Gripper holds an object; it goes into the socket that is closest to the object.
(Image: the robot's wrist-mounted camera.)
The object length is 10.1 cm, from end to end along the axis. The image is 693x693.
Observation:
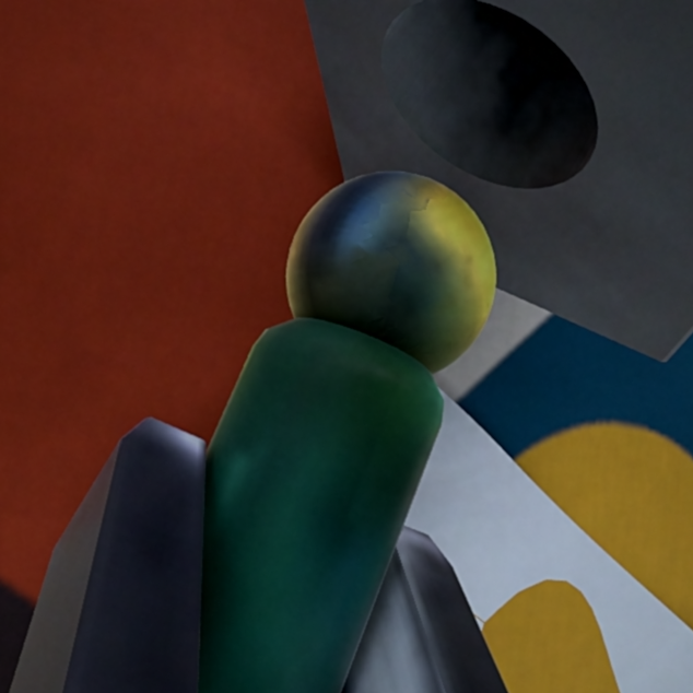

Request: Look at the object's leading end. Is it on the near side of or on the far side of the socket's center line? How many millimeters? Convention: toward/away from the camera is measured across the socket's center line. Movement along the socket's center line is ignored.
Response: 0 mm

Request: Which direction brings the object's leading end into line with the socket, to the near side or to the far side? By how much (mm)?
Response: 0 mm

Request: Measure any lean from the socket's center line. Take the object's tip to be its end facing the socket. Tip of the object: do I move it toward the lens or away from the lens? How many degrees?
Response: Away from the lens, 5°

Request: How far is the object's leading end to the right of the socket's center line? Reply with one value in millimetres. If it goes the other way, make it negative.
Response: 0

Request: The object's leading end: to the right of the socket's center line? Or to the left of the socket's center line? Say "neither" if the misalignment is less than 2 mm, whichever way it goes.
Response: neither

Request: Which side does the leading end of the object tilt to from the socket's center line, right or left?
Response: left

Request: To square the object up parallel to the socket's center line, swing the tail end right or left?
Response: left

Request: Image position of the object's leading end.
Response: (427, 188)

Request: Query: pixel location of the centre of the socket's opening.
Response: (483, 105)

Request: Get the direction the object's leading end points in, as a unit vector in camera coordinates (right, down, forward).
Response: [0.37, -0.91, 0.17]

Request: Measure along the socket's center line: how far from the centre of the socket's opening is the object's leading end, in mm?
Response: 15 mm

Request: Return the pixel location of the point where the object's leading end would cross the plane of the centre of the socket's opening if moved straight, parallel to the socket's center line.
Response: (480, 106)

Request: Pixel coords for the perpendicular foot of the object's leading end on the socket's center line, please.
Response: (430, 188)

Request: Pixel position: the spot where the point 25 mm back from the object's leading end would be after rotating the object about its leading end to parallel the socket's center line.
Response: (325, 348)
